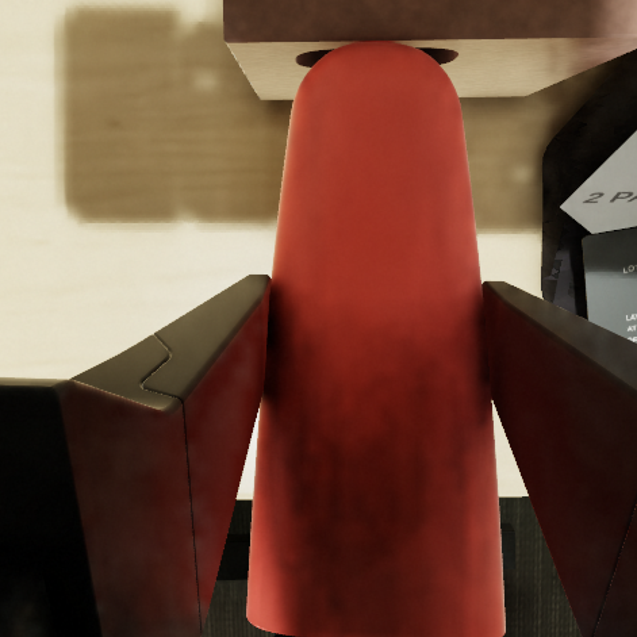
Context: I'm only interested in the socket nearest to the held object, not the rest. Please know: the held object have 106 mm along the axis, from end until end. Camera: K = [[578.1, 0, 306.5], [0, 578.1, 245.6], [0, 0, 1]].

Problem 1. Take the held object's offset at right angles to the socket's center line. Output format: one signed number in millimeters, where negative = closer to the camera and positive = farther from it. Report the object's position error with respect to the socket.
-9.7

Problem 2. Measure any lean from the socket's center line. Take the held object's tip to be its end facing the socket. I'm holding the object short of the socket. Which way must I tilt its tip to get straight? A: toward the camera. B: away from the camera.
A

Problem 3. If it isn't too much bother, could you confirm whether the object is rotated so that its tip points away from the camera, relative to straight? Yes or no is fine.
Yes
